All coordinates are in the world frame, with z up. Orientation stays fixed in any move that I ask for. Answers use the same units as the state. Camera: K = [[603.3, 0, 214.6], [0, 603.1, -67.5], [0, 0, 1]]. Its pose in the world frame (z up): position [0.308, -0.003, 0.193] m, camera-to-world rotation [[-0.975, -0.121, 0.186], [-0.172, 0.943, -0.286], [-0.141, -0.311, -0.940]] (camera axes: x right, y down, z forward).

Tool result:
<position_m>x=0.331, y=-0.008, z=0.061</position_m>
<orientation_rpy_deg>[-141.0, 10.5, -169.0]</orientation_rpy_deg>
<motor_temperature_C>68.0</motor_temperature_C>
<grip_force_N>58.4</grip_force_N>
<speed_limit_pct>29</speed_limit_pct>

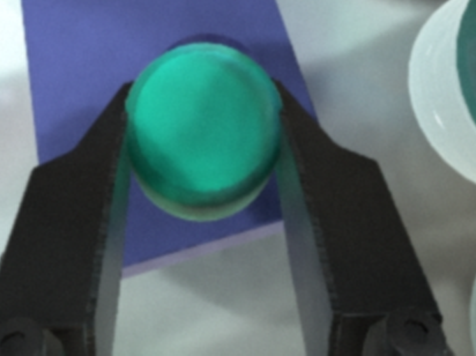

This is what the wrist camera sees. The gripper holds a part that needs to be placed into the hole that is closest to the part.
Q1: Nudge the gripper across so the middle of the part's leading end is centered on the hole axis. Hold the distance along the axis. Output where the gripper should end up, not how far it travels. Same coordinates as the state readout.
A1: x=0.333, y=-0.025, z=0.057
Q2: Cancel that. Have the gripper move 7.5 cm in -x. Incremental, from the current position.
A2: x=-0.075, y=0.000, z=0.000
